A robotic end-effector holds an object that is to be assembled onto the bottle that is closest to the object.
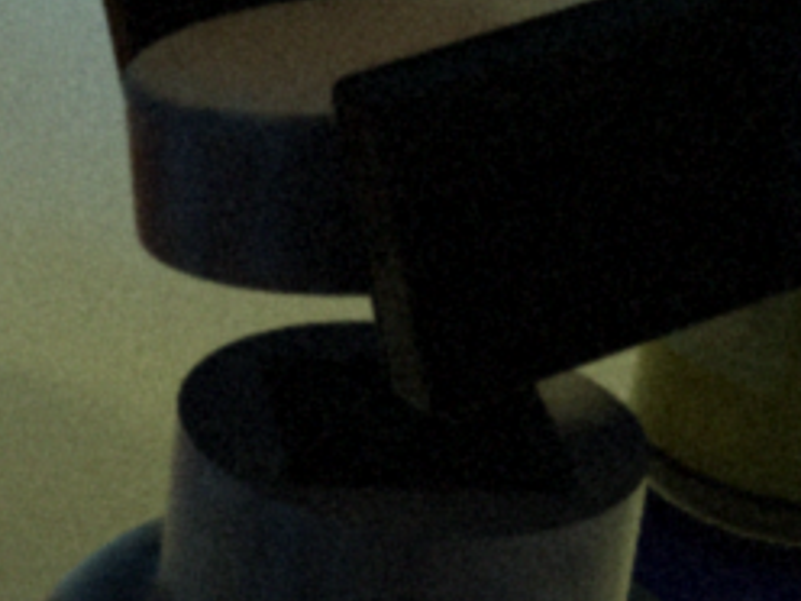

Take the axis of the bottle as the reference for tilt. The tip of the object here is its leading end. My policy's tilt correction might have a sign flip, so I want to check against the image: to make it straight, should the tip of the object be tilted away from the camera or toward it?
The tip should be tilted away from the camera.
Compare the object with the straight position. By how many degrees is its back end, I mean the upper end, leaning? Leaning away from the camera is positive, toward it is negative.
+5°
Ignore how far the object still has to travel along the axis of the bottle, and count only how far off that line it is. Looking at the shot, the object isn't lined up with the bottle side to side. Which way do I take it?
Right
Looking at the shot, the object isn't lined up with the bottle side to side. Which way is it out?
Left
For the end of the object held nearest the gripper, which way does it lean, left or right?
left
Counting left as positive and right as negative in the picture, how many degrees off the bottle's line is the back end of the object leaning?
12°
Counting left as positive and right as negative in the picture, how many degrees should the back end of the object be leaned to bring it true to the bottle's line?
-12°
